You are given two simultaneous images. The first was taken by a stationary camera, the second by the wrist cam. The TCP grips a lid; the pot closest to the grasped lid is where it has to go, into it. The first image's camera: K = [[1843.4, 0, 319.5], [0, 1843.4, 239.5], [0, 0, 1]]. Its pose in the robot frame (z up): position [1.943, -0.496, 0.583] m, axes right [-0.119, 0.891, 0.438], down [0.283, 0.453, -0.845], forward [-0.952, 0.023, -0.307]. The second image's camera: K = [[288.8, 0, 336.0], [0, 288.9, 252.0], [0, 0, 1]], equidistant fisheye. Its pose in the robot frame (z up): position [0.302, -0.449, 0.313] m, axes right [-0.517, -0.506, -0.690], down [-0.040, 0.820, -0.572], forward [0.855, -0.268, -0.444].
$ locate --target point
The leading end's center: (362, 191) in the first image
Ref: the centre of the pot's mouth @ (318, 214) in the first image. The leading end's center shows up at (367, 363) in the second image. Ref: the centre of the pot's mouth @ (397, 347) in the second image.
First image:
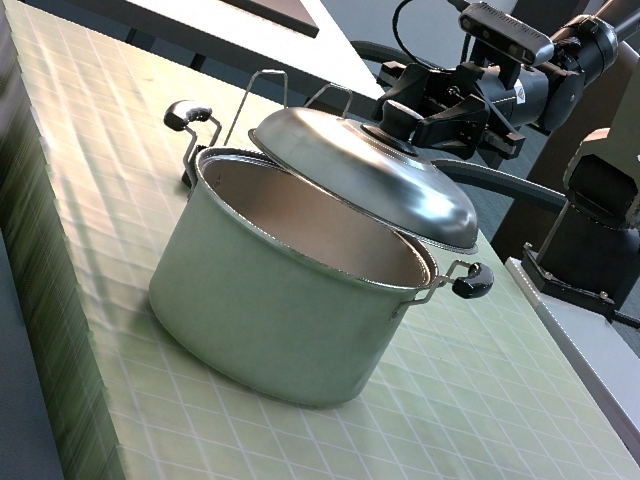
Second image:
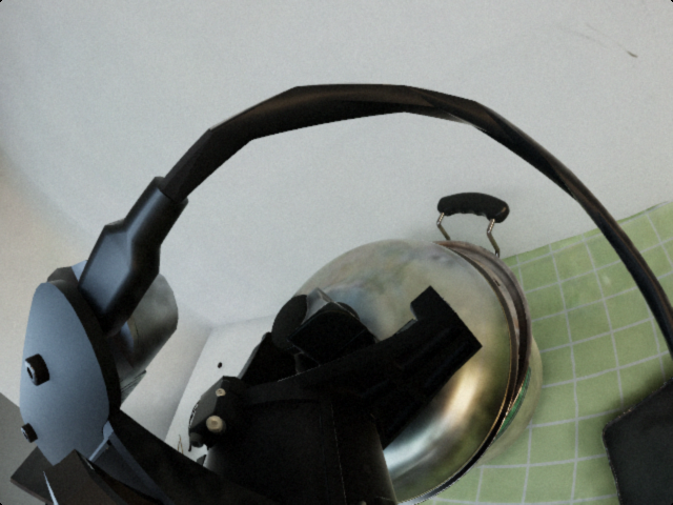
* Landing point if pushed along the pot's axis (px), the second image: (392, 376)
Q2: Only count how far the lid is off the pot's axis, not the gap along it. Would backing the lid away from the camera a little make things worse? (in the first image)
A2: Yes
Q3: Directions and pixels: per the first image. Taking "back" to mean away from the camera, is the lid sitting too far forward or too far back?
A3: too far back
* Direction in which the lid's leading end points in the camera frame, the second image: [0.63, 0.56, 0.54]
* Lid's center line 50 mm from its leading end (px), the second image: (322, 339)
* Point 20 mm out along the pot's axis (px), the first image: (329, 194)
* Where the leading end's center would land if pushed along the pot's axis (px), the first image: (345, 224)
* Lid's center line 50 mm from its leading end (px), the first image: (390, 138)
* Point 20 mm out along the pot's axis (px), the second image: (383, 338)
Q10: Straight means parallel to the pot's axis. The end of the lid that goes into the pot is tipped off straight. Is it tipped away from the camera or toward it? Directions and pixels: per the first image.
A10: toward
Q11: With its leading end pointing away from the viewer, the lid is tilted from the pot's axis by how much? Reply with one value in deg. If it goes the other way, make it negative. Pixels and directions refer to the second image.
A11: +7
